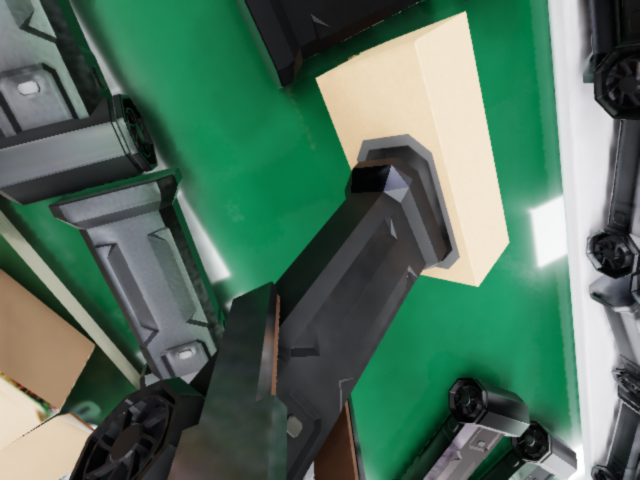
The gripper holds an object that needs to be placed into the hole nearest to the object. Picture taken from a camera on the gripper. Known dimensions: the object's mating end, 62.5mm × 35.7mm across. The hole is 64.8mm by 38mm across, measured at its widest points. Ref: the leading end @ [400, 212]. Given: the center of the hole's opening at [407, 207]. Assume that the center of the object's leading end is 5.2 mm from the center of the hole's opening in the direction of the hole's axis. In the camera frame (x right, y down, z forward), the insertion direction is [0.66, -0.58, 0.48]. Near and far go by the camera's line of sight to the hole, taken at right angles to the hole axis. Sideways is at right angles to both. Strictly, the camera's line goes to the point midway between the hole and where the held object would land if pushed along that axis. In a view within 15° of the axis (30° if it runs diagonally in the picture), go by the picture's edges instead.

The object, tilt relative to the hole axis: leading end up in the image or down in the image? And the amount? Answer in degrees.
Up, 8°

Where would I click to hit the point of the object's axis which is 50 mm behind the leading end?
[349, 286]

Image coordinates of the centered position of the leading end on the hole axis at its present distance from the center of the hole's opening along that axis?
[401, 212]

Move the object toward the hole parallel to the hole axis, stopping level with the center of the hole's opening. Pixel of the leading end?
[406, 206]
